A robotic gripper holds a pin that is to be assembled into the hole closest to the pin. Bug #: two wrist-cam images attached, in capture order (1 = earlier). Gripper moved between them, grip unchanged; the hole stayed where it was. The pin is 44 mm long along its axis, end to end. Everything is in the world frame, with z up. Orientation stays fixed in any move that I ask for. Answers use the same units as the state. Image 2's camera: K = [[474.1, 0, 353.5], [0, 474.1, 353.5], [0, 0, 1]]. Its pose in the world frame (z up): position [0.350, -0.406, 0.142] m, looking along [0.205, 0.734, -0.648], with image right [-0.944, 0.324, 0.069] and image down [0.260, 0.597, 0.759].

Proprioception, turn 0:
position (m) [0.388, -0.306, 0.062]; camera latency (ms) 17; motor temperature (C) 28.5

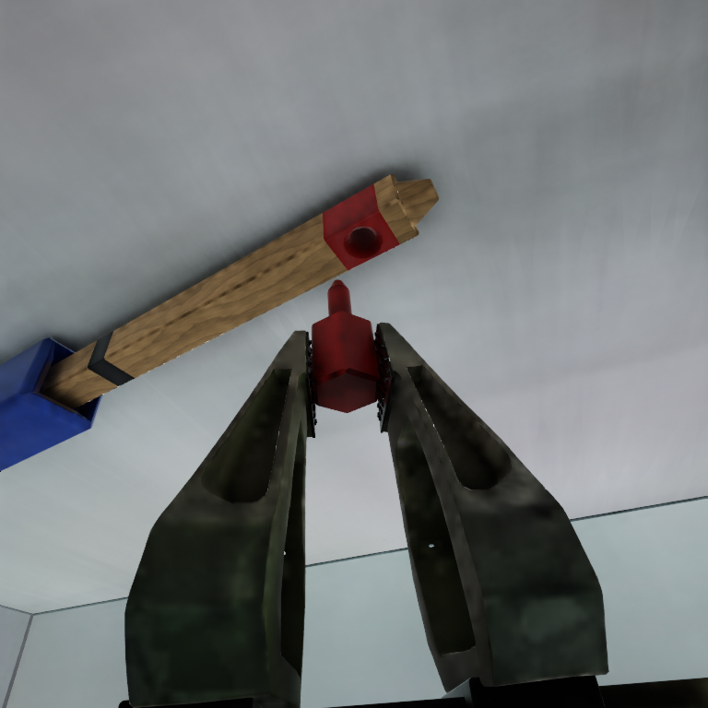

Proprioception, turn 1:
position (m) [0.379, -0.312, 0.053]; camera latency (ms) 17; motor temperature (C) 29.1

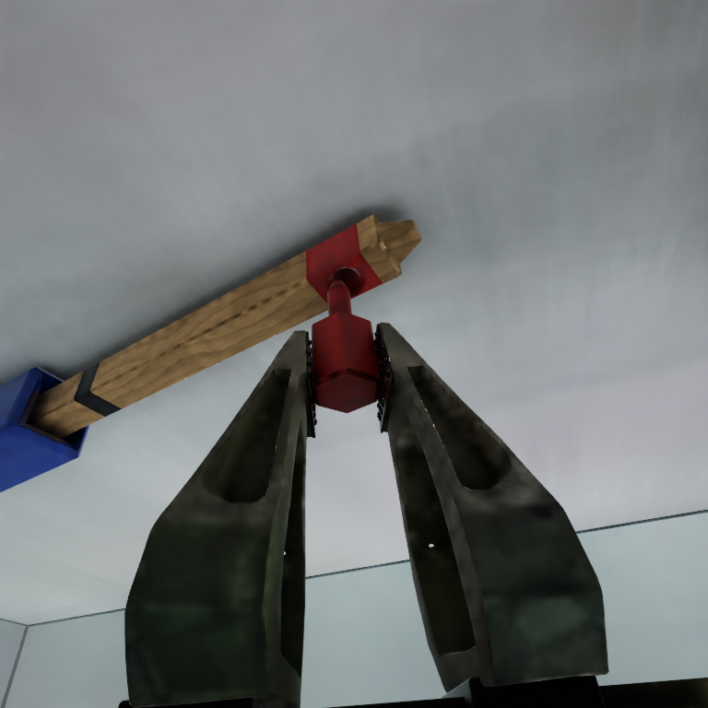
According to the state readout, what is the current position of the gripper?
[0.379, -0.312, 0.053]
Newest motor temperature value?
29.1 C
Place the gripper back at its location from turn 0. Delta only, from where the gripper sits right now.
[0.009, 0.006, 0.009]
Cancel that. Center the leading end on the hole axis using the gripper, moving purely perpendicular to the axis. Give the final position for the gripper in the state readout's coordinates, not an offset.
[0.377, -0.309, 0.053]
